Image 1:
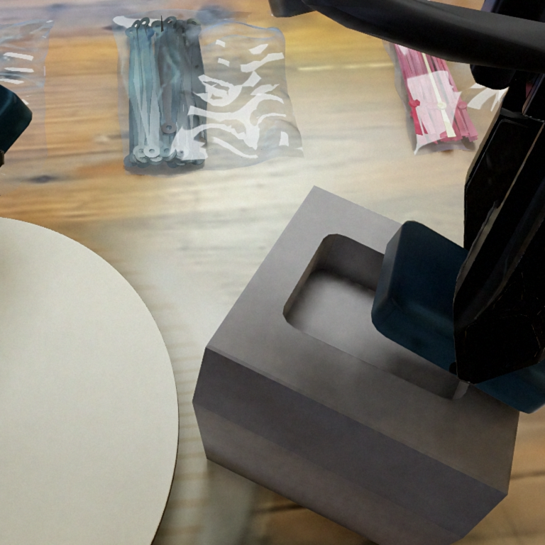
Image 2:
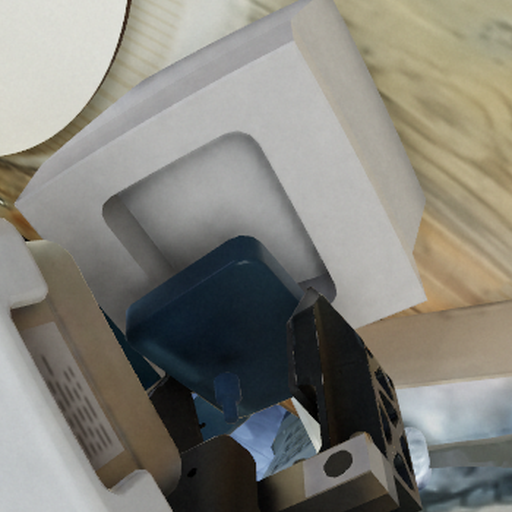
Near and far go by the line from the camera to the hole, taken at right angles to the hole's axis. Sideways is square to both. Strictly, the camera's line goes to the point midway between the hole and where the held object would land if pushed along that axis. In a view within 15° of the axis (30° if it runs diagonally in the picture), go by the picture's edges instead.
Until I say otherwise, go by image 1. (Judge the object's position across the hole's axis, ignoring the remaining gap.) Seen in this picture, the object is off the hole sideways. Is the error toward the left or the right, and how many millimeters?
Toward the right, 20 mm
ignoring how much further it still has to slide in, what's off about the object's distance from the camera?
it's too close
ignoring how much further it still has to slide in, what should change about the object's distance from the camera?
make it farther
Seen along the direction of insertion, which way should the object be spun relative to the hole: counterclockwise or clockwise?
It should be spun clockwise.
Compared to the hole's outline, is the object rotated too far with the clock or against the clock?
against
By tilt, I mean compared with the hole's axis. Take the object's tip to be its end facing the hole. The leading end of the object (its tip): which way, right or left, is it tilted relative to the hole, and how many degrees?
Left, 10.1°
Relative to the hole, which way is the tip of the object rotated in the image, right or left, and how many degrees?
Left, 10.1 degrees
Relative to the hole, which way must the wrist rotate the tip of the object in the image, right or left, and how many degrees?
Right, 10.1 degrees
